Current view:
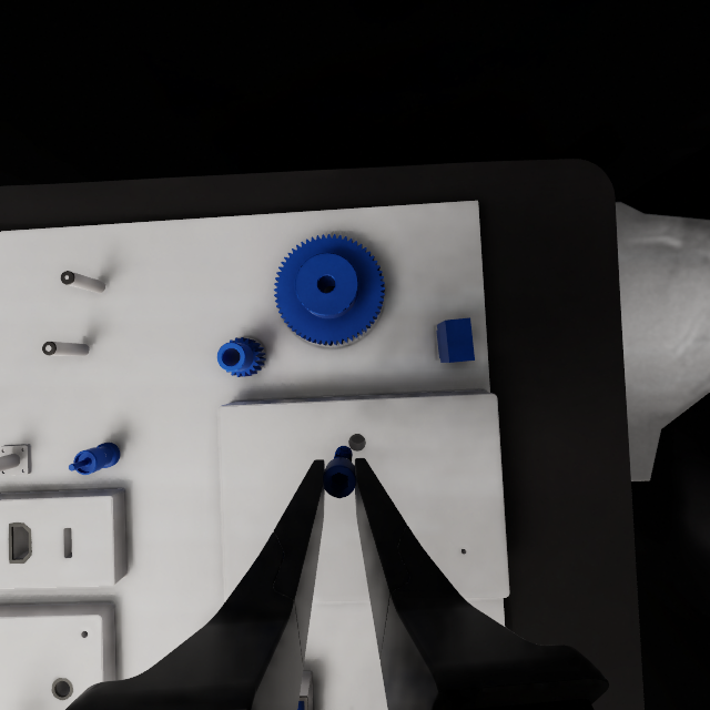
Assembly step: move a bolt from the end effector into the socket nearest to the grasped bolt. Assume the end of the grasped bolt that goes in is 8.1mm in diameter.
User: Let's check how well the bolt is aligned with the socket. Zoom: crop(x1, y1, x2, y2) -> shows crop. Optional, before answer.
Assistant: crop(290, 390, 410, 510)
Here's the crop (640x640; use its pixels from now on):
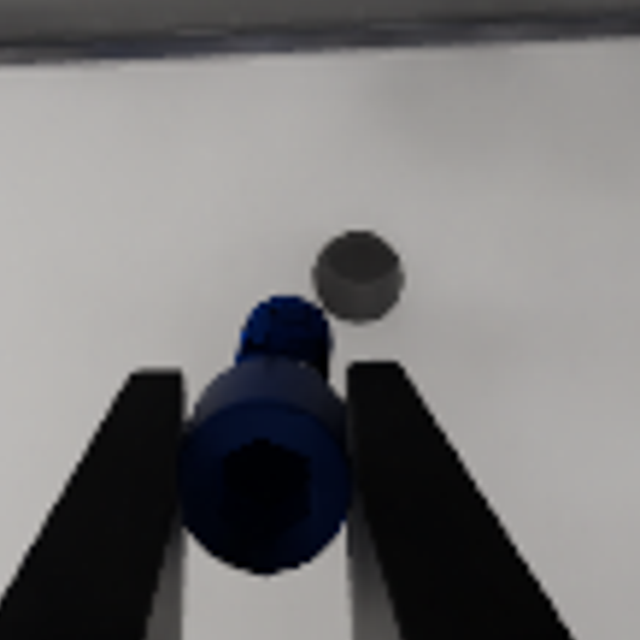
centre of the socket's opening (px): x=358, y=277
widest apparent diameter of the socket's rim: 91 px
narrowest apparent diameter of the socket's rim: 88 px
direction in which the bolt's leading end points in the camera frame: [0.02, -0.03, 1.00]
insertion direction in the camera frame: [0.03, 0.03, 1.00]
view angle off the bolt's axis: 21 degrees
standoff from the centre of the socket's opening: 16.6 mm
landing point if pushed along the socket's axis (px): x=298, y=284
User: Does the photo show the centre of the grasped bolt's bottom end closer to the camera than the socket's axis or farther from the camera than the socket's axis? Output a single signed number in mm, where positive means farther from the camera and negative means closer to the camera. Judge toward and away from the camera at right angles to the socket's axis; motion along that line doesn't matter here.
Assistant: 1.7
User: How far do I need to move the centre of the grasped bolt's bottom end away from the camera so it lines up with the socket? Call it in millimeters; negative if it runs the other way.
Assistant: -1.7
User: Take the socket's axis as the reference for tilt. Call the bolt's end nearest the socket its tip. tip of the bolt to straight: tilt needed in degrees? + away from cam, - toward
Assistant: +4°
